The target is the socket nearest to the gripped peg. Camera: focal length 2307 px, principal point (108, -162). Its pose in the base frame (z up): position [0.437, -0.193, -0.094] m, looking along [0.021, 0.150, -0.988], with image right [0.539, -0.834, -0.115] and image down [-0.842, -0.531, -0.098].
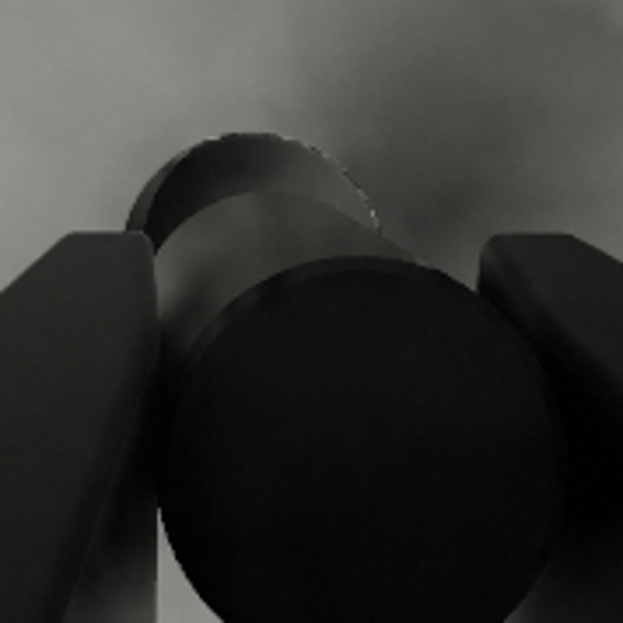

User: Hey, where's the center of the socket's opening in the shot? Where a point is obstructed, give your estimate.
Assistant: (251, 265)

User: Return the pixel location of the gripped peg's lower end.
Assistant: (269, 325)

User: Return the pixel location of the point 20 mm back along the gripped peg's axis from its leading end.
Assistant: (298, 369)

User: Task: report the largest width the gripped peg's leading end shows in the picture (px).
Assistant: 273

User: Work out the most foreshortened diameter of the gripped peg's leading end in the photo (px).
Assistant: 266

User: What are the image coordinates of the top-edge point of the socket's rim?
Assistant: (251, 132)

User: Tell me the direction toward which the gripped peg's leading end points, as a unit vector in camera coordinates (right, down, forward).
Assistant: [0.00, 0.10, 1.00]

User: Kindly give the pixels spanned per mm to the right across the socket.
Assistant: 15.6

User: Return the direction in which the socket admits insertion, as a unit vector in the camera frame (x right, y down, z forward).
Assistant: [0.12, 0.10, 0.99]

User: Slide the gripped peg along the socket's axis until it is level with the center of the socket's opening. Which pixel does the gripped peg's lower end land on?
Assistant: (276, 308)

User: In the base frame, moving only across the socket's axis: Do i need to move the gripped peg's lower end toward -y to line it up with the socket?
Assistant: No

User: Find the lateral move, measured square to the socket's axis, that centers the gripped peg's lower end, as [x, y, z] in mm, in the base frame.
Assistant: [1.4, 2.8, 0.0]

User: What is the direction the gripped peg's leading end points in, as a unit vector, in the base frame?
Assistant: [-0.07, 0.10, -0.99]

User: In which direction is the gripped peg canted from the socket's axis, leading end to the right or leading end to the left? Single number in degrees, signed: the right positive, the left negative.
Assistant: -6.8

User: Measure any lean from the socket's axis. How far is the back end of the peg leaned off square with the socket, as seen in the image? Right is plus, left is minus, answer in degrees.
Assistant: 6.8°

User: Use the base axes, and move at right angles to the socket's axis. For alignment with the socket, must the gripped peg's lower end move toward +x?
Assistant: Yes

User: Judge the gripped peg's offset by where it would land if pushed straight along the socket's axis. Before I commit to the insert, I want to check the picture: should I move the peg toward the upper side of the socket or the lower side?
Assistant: Move it toward the upper side in the picture.

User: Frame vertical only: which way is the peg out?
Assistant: Toward the bottom

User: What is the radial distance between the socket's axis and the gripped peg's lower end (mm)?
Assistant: 3
